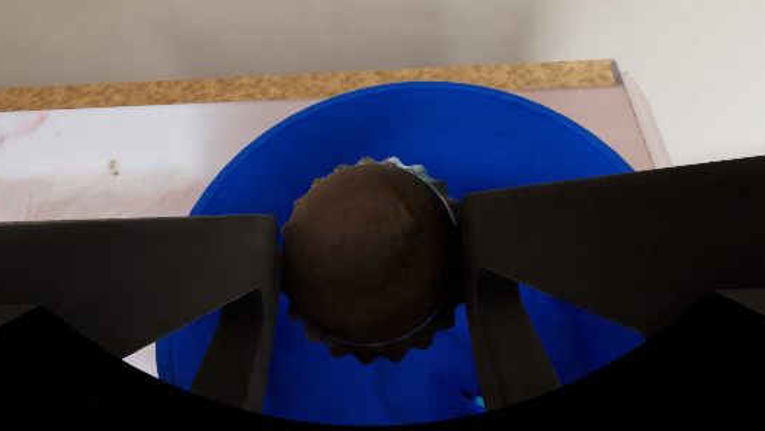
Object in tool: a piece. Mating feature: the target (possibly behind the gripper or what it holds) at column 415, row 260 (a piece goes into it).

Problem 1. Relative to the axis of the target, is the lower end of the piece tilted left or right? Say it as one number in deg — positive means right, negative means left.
+8
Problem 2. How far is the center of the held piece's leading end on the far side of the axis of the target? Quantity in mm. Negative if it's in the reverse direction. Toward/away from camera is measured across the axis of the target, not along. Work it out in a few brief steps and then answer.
Lower end at (373, 253), target at (415, 260)
Gap along the axis ≈ 11.5 mm
Pushed straight in, it lands at (379, 286)
Its miss has a component of 19.9 px towards the camera
Scale that way ≈ 5.06 px/mm
Offset = 19.9 / 5.06 = 3.9 mm
Final answer: -3.9
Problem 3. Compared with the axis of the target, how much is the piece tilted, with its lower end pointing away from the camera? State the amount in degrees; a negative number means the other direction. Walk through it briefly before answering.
Lower end at (373, 253)
10 mm back along its center line: (359, 240)
If it were straight, that would be at (366, 219)
The difference has a component of 17.7 px towards the camera
At about 5.73 px/mm, that's 17.7 / 5.73 = 3.1 mm
Its top leans asin(3.1 / 10) = 18° that way, so its lower end points away from the camera
Final answer: +18
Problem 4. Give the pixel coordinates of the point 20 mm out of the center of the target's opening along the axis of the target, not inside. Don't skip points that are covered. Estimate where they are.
(409, 197)
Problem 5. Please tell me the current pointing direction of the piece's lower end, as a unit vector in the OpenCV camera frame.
[0.20, 0.40, 0.90]
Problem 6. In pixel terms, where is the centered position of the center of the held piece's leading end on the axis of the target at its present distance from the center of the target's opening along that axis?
(412, 226)
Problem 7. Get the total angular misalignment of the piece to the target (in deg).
20
